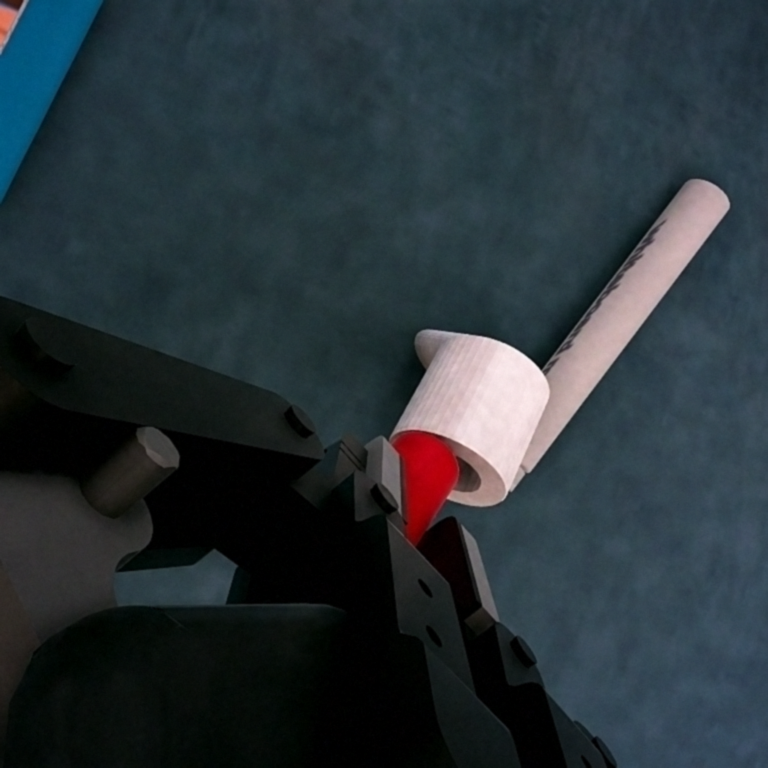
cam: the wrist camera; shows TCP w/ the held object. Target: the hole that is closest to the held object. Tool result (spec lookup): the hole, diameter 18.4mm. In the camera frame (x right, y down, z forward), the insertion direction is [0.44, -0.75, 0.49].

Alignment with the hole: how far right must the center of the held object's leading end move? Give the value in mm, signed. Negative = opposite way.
5.2
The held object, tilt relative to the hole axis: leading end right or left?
right
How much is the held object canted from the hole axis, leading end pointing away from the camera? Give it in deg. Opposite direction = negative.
20
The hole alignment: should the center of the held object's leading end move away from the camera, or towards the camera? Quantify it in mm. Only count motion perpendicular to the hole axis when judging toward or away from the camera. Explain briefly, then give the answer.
Leading end at (426, 460), hole at (445, 469)
Gap along the axis ≈ 3.0 mm
Pushed straight in, it lands at (431, 450)
Its miss has a component of 10.5 px towards the camera
Scale that way ≈ 1.87 px/mm
Offset = 10.5 / 1.87 = 5.6 mm
Final answer: 5.6 mm away
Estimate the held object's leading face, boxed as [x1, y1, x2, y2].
[392, 429, 460, 490]
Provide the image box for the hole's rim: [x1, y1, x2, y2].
[411, 446, 481, 492]
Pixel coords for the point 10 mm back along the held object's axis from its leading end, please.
(407, 486)
